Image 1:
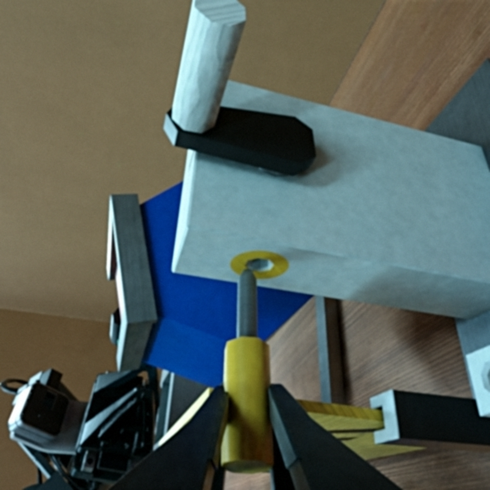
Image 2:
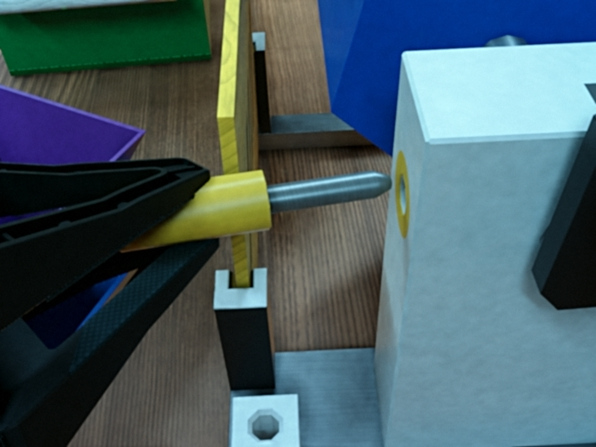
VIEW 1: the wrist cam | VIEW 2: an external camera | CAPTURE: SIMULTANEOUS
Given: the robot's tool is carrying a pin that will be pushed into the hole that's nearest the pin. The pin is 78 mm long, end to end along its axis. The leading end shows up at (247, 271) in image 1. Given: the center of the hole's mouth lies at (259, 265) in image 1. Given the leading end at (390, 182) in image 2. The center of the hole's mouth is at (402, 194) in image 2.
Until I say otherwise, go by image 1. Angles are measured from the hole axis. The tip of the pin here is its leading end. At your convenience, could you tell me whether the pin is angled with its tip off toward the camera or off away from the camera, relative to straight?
Away

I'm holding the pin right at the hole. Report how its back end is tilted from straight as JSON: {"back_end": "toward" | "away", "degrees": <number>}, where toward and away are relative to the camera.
{"back_end": "toward", "degrees": 9}

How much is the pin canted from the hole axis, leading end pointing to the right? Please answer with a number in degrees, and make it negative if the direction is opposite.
-1

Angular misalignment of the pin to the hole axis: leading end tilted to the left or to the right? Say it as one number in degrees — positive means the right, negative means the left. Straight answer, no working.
-1

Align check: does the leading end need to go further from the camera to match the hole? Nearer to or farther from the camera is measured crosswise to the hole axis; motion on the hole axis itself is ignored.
Yes

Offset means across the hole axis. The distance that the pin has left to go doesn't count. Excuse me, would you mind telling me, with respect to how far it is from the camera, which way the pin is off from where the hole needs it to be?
Too near the camera

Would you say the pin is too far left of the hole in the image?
Yes

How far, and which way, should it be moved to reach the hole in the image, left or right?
5.1 mm right

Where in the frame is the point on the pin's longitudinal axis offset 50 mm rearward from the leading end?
(247, 382)

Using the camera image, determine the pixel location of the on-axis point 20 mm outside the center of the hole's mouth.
(258, 307)

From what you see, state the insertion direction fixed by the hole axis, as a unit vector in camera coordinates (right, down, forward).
[0.03, -0.85, 0.53]

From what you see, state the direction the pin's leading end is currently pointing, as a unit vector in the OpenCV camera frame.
[0.01, -0.75, 0.66]

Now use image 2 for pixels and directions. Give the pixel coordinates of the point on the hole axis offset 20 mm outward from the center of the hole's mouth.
(334, 198)

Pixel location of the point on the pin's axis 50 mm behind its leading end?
(217, 207)

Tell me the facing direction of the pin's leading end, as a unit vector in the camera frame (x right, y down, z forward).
[0.98, -0.15, 0.13]

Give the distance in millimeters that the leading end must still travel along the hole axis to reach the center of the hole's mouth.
3.8 mm

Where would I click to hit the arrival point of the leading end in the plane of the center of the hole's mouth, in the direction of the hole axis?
(403, 181)

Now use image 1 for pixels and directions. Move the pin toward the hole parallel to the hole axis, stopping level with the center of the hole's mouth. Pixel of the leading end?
(247, 263)
